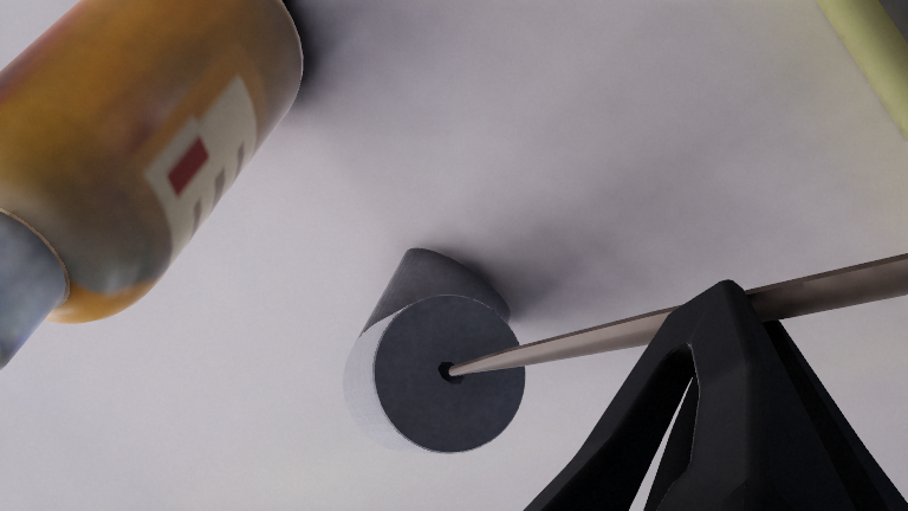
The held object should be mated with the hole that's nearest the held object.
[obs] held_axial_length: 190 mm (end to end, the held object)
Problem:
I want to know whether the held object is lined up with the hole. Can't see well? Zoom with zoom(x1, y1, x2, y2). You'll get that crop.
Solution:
zoom(390, 320, 510, 440)
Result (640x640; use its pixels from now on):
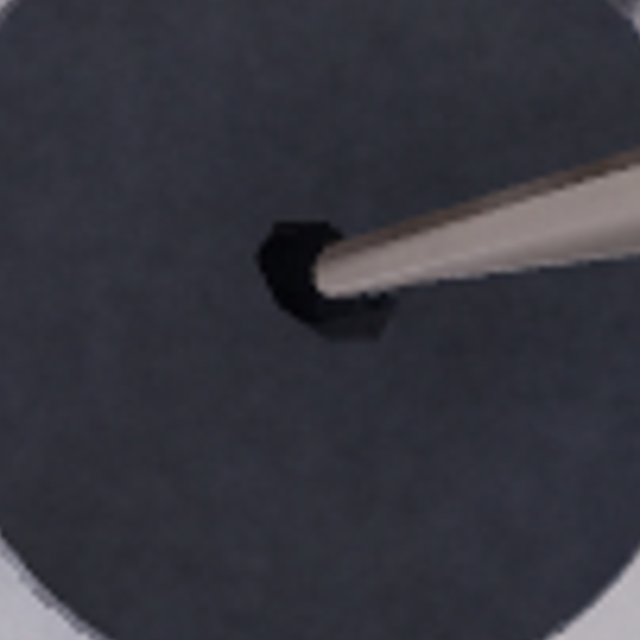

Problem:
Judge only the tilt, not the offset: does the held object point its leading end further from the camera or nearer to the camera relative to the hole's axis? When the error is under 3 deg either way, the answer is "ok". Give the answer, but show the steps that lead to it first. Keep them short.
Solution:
Leading end at [337, 268]
30 mm back along its center line: [615, 209]
If it were straight, that would be at [519, 223]
The difference has a component of 99.7 px further from the camera
At about 21.34 px/mm, that's 99.7 / 21.34 = 4.7 mm
Its back end leans asin(4.7 / 30) = 9° that way, so its leading end points nearer to the camera
So: nearer

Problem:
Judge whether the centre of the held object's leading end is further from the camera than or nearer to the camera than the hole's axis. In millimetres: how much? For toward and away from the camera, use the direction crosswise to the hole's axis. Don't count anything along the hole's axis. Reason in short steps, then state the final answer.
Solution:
Leading end at [337, 268], hole at [326, 280]
Gap along the axis ≈ 14.5 mm
Pushed straight in, it lands at [261, 287]
Its miss has a component of 64.7 px nearer to the camera
Scale that way ≈ 18.61 px/mm
Offset = 64.7 / 18.61 = 3.5 mm
So: 3.5 mm nearer
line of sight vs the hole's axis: 16 deg
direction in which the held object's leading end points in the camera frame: [-0.41, 0.18, 0.89]
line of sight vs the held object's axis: 25 deg
